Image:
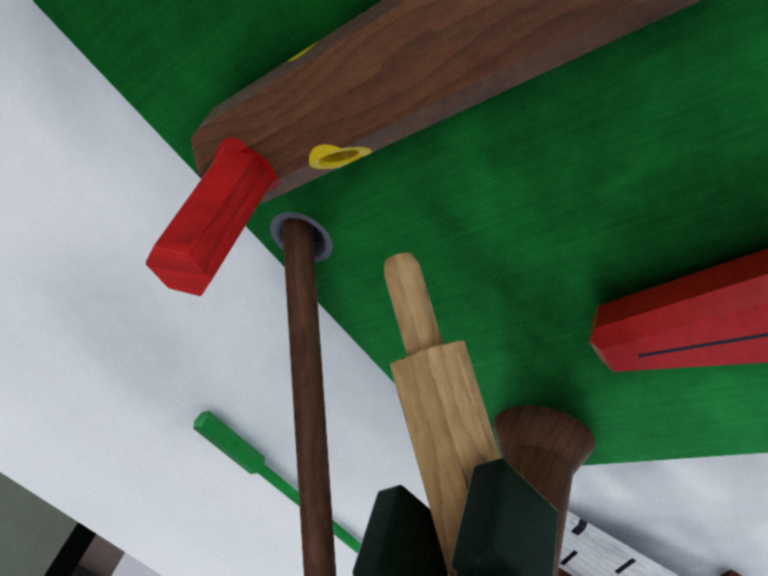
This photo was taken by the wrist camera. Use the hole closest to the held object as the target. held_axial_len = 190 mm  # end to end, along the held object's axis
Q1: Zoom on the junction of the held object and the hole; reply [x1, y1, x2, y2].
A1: [230, 60, 620, 450]
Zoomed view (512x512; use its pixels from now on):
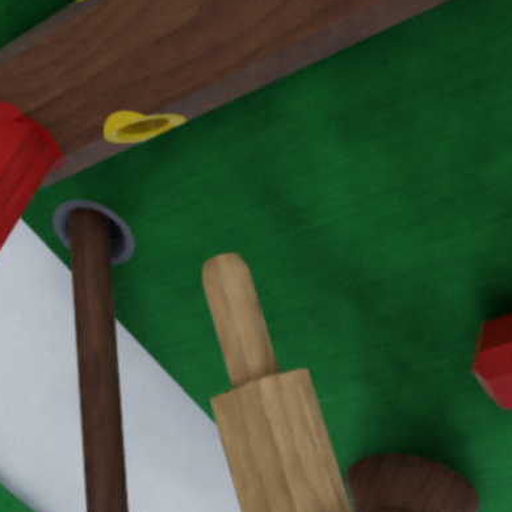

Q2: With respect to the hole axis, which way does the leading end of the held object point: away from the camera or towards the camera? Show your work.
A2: If it were straight, the held object would be seen about 83° from end-on
It's seen about 73° from end-on
Its tail end leans 83 - 73 = 10° towards the camera, so its leading end points away from the camera
=> Away

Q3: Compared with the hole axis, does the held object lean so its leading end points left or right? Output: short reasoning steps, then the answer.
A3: Leading end at (220, 258)
30 mm back along its center line: (272, 434)
If it were straight, that would be at (260, 438)
The difference has a component of 11.8 px right
At about 6.26 px/mm, that's 11.8 / 6.26 = 1.9 mm
Its tail end leans asin(1.9 / 30) = 4° that way, so its leading end points left
=> Left

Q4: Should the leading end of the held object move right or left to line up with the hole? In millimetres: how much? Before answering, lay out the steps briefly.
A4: Leading end at (220, 258), hole at (145, 128)
Gap along the axis ≈ 24.1 mm
Pushed straight in, it lands at (190, 119)
Its miss has a component of 45.9 px right
Scale that way ≈ 5.98 px/mm
Offset = 45.9 / 5.98 = 7.7 mm
=> Left, 7.7 mm
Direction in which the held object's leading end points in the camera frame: [-0.27, -0.93, 0.25]
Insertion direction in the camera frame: [-0.21, -0.97, 0.09]
